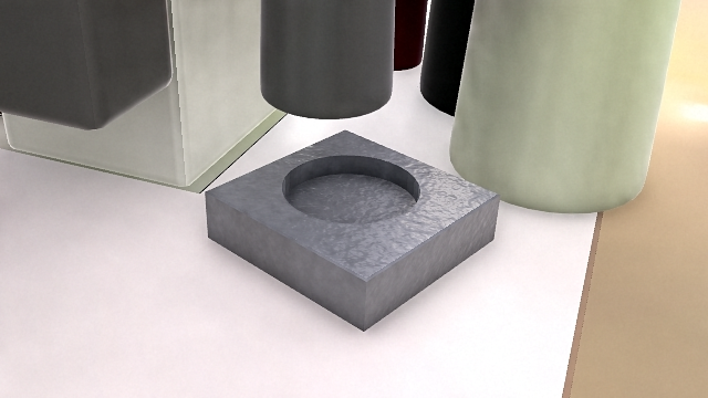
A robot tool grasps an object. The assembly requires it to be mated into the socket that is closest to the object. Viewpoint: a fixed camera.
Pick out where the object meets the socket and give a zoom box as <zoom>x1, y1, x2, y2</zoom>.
<zoom>150, 0, 460, 310</zoom>
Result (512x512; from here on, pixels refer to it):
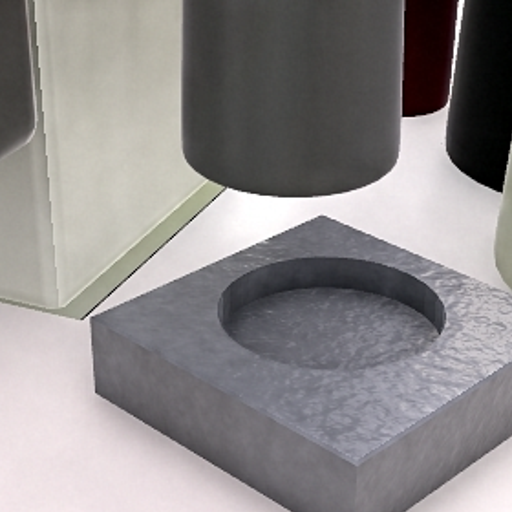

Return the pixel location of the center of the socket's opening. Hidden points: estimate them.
(331, 309)

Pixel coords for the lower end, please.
(291, 154)

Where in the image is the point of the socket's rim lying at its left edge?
(217, 305)

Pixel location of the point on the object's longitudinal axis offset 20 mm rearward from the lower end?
(292, 87)

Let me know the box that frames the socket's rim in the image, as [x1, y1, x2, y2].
[217, 256, 446, 370]

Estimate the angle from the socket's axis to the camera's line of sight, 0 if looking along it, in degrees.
60

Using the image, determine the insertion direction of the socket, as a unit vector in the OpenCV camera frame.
[-0.04, 0.86, 0.51]

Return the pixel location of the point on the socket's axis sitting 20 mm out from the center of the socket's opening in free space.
(334, 247)

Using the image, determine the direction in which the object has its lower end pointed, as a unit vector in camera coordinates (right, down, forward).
[-0.03, 0.86, 0.51]

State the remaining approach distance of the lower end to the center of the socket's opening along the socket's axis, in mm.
41.6 mm

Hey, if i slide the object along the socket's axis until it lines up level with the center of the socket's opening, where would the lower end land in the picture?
(288, 282)

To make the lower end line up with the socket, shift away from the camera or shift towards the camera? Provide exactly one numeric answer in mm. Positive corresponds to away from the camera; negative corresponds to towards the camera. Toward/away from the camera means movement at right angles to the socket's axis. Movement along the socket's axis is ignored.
-15.3

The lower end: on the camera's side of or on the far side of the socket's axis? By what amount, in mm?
15.3 mm to the far side
